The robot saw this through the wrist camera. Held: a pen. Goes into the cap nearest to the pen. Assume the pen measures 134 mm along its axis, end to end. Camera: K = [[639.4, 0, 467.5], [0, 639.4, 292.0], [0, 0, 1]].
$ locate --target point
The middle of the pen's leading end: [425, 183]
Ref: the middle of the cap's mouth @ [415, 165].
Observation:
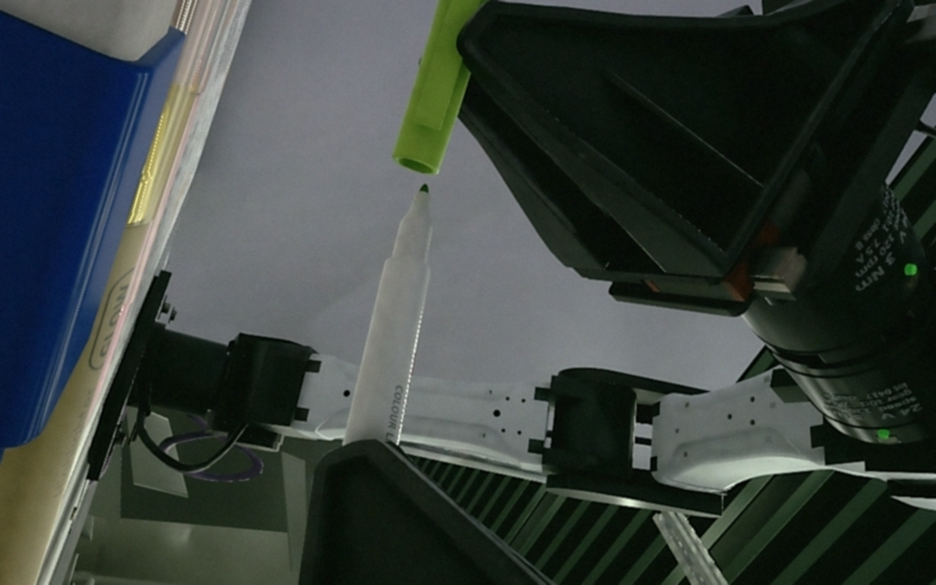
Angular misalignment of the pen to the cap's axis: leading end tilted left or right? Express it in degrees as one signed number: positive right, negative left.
-4

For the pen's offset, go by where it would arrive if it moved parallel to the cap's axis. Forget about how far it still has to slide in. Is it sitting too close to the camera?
No

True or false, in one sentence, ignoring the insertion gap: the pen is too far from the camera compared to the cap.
True, it is too far from the camera.

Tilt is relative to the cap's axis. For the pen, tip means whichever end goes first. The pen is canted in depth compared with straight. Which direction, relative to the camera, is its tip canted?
Away from the camera

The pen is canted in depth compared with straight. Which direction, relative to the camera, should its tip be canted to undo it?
Toward the camera

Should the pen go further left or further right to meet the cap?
left

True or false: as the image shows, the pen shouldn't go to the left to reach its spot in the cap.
False

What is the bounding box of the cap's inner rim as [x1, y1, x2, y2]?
[397, 157, 432, 172]

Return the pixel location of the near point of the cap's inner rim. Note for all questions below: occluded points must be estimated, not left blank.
[416, 160]

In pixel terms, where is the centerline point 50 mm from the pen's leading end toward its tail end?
[384, 380]

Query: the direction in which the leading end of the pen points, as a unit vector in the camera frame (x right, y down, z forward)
[0.13, -0.86, 0.49]

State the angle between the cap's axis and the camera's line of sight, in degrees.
77 deg

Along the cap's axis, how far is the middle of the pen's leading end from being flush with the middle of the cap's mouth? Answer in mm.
1.9 mm

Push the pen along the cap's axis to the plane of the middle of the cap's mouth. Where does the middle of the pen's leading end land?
[428, 176]

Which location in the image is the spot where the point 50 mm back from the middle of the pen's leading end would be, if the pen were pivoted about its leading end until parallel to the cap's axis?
[360, 387]

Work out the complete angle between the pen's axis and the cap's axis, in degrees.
27 deg
